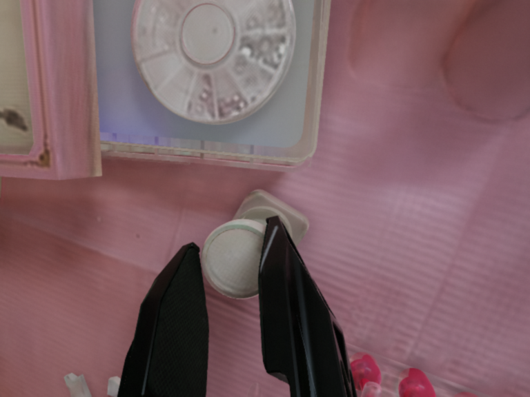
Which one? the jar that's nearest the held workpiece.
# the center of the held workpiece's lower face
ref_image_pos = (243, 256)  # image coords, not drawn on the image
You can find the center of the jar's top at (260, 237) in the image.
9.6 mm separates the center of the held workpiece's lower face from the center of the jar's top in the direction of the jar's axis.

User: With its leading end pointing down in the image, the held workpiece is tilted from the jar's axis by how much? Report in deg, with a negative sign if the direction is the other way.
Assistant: 1

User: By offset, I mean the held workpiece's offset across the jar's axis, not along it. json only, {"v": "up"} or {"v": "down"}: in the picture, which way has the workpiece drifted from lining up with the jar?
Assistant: {"v": "down"}

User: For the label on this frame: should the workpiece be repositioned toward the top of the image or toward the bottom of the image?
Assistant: Top

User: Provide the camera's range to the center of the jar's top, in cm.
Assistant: 12.7 cm

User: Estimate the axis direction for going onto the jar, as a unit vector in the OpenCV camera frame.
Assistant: [0.23, -0.15, 0.96]

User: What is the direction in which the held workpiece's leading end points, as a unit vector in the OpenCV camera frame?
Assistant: [0.21, -0.13, 0.97]

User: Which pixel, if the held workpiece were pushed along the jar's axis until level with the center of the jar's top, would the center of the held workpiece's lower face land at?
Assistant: (250, 248)
